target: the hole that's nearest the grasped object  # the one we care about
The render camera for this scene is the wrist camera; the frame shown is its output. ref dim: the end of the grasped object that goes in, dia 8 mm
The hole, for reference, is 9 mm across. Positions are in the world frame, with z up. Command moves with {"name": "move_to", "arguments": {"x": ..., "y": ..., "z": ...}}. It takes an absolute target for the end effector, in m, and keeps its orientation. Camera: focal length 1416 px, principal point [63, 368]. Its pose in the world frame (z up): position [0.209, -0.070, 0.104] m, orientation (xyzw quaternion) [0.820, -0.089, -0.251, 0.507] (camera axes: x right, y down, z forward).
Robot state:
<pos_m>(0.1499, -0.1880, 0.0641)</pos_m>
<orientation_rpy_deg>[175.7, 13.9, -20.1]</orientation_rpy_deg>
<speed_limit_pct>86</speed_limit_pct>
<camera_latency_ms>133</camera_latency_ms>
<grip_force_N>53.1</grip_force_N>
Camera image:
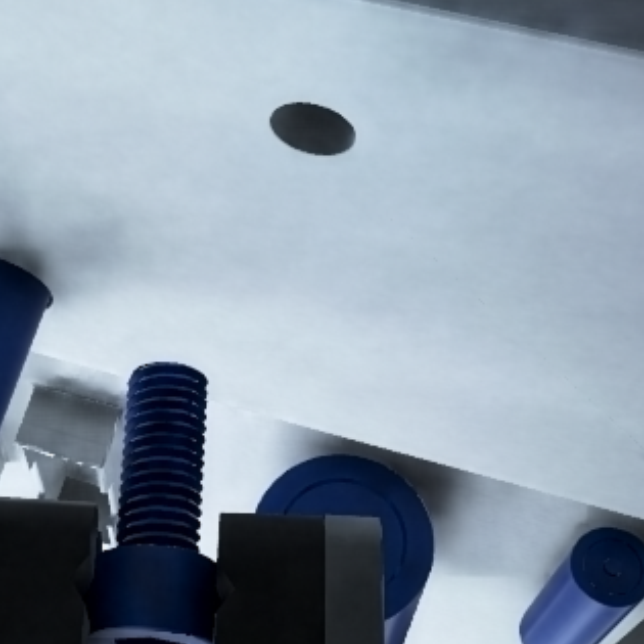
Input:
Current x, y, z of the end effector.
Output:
(0.1499, -0.1880, 0.0641)
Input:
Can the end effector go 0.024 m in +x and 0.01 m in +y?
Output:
{"name": "move_to", "arguments": {"x": 0.1739, "y": -0.1780, "z": 0.0641}}
